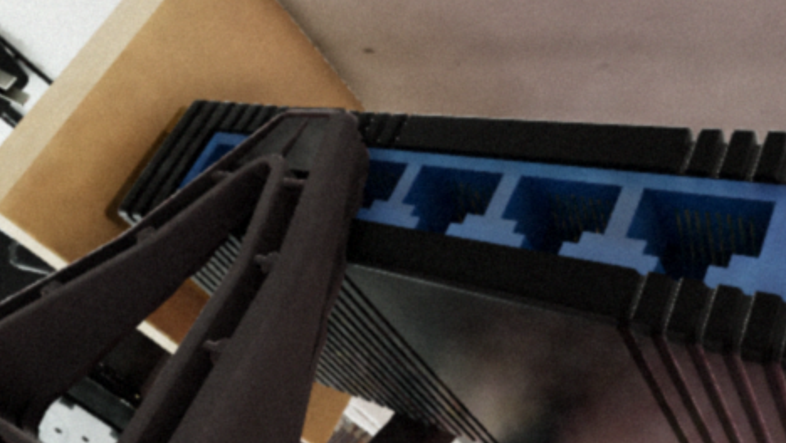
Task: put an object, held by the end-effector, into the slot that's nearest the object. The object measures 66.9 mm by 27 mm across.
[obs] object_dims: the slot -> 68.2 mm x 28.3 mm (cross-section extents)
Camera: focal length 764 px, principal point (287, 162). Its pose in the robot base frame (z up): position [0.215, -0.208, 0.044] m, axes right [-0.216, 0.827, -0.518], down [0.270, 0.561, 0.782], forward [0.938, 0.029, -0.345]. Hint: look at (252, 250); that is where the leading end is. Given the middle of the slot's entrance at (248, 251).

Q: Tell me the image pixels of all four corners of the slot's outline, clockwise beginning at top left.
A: (183, 103), (361, 280), (304, 379), (100, 213)
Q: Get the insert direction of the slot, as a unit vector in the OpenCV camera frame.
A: [-0.62, -0.06, 0.78]
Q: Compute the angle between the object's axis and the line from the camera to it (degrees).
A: 43.1°
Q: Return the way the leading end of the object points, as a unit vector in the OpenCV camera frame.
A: [-0.69, -0.08, 0.71]
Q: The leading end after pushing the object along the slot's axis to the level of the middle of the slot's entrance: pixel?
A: (228, 244)
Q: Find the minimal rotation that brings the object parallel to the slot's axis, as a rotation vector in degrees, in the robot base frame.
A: [1, 2, 5]
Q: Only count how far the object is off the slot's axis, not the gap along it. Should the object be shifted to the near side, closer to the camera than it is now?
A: No
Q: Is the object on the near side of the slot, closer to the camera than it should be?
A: Yes
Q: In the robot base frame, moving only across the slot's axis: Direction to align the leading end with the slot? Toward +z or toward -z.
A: -z
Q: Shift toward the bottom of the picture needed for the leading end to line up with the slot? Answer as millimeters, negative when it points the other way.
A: 0.4
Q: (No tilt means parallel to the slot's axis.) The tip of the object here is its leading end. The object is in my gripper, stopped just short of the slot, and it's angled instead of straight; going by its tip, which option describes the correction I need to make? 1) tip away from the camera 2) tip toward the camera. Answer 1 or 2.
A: 1
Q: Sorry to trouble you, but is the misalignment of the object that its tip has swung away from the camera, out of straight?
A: No
